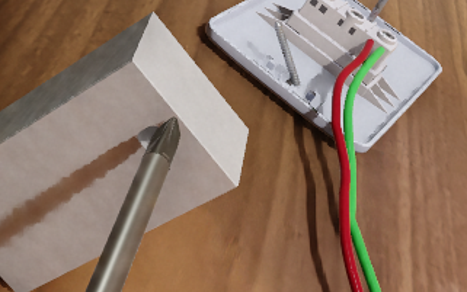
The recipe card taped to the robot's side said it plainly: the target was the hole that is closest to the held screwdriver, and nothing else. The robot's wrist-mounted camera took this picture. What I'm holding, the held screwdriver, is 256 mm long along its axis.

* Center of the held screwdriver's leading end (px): (174, 118)
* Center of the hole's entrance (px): (153, 139)
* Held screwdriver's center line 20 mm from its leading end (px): (148, 180)
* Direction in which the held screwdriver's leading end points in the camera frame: [0.35, -0.59, 0.73]
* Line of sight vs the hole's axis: 34.0°
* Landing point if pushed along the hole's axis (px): (175, 115)
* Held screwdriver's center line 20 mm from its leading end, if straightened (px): (157, 170)

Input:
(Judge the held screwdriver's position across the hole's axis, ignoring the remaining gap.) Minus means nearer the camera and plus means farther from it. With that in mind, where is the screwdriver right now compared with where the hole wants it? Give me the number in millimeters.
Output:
-8 mm

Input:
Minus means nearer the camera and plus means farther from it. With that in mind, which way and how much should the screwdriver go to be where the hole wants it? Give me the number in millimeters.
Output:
+8 mm

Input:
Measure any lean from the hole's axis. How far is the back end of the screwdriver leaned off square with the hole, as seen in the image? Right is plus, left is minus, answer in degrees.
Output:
-3.1°

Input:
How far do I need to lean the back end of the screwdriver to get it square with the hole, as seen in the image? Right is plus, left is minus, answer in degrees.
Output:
3.1°

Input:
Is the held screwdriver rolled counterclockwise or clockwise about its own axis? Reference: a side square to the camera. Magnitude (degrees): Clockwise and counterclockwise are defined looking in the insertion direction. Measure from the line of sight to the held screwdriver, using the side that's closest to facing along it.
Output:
32.4° clockwise

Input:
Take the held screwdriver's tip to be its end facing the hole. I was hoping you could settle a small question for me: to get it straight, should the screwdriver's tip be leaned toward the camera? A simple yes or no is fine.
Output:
No

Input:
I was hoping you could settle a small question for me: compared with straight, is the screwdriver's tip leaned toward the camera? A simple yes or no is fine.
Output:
Yes
